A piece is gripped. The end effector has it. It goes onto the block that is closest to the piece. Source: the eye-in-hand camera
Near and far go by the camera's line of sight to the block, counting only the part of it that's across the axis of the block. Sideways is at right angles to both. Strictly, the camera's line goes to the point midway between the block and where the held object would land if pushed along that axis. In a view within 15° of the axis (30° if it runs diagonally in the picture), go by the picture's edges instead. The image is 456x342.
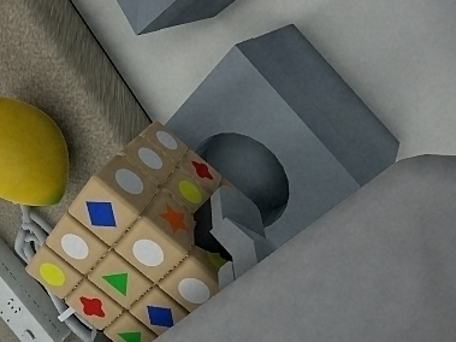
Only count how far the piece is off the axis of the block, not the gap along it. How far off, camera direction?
15.8 mm too far from the camera.
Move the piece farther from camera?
No
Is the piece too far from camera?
Yes
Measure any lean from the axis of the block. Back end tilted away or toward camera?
toward
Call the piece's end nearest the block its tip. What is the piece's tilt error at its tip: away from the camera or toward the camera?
The tip is off by 11° away from the camera.
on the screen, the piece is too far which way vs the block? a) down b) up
b
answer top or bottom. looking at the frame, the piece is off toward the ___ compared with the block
top
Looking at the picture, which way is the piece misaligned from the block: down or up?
Up
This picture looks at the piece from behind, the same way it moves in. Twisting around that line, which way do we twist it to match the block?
Clockwise.
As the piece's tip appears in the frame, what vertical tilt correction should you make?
Tip tilted down
